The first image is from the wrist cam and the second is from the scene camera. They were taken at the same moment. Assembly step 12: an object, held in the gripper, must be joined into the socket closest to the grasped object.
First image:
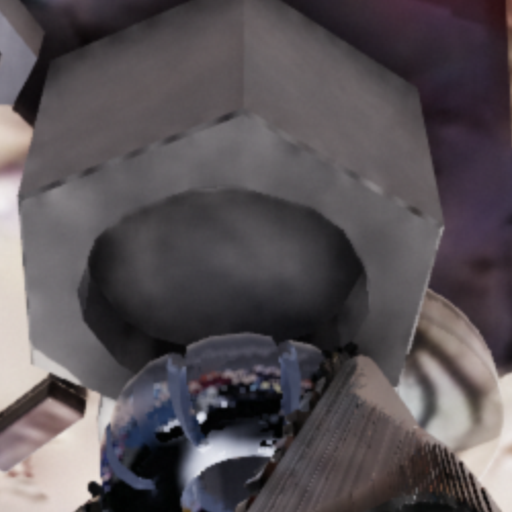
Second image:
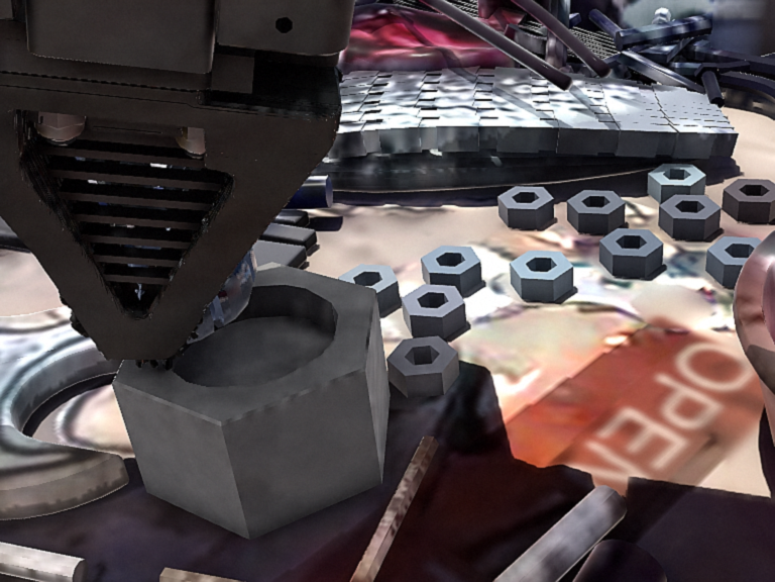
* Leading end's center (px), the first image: (235, 415)
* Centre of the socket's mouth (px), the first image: (224, 301)
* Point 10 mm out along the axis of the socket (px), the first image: (223, 354)
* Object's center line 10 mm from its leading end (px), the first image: (242, 467)
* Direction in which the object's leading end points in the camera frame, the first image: [-0.11, -0.65, 0.75]
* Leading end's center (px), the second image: (177, 301)
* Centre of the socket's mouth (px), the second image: (249, 332)
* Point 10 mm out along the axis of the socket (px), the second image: (241, 295)
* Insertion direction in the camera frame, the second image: [0.11, 0.84, 0.53]
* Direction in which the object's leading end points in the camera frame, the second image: [0.11, 0.78, 0.62]
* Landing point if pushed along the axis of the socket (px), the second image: (181, 319)
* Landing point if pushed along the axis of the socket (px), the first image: (236, 390)
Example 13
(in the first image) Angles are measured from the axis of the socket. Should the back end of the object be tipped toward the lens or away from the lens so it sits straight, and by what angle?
Away from the lens, 3°
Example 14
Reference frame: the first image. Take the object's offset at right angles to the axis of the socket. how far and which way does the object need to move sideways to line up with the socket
1.9 mm left
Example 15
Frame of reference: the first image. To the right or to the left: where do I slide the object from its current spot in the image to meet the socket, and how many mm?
To the left, 1.9 mm
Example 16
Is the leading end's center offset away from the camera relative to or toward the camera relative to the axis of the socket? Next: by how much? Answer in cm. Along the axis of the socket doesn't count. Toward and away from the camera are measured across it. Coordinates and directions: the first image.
1.89 cm away
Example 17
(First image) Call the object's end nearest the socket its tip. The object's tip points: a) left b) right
a
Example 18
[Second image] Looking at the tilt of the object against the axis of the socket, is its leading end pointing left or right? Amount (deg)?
2 degrees right
